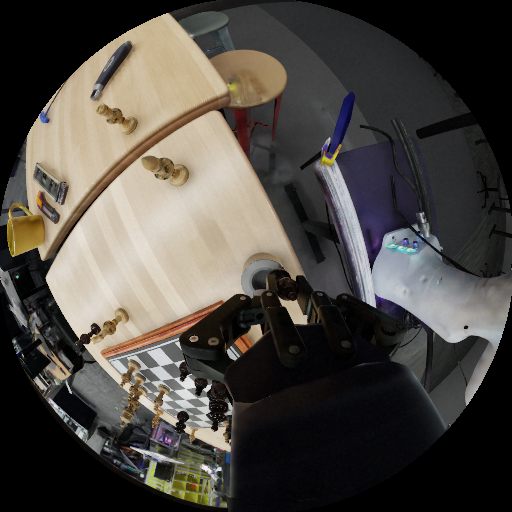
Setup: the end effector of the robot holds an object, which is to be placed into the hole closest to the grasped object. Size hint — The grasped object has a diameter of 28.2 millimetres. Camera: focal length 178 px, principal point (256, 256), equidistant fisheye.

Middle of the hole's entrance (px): (264, 282)
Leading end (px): (277, 280)
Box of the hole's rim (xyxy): [251, 269, 277, 293]
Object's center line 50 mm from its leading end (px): (288, 291)
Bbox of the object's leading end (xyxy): [265, 268, 289, 292]
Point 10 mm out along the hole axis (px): (265, 285)
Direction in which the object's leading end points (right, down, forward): [-0.06, -0.05, 1.00]
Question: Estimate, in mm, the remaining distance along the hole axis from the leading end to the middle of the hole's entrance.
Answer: Hard to tell at this size: about 0 to 13 mm. A closer look would settle it.
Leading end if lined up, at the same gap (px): (264, 284)
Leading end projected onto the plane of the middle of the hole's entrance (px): (277, 278)
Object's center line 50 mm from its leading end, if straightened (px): (285, 301)
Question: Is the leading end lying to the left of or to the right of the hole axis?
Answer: Right
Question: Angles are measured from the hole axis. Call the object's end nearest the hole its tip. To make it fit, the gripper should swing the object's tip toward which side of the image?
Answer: Right
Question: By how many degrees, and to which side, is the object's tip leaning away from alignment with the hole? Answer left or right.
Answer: 5 degrees, left
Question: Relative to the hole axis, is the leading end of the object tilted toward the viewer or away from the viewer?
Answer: Away
